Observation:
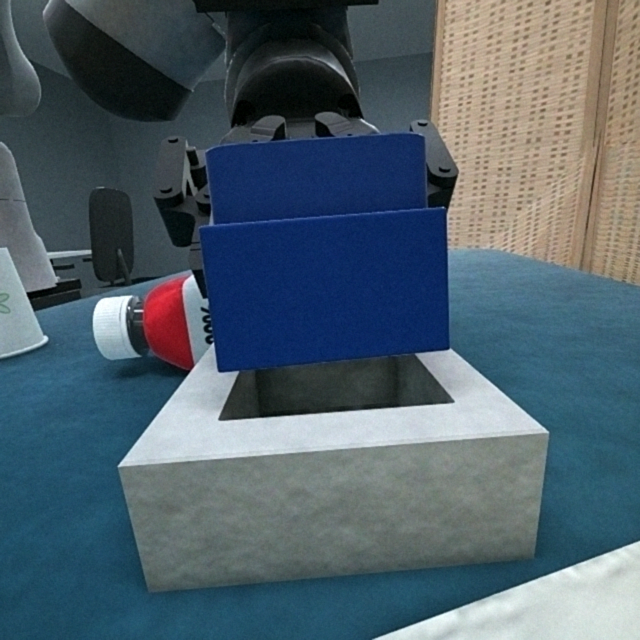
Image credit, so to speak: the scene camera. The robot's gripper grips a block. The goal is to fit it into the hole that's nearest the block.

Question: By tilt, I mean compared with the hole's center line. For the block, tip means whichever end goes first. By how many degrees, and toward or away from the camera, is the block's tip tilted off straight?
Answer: 5 degrees, toward the camera.
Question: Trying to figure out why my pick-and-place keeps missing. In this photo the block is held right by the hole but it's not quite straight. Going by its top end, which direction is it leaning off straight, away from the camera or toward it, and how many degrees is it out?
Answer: Away from the camera, 5°
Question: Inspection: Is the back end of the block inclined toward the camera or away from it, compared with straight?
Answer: The back end is inclined 5° away from the camera.
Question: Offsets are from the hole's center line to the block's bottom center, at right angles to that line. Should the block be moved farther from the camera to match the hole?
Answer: No
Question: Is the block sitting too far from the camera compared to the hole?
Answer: Yes
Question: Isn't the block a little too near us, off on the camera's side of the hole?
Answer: No
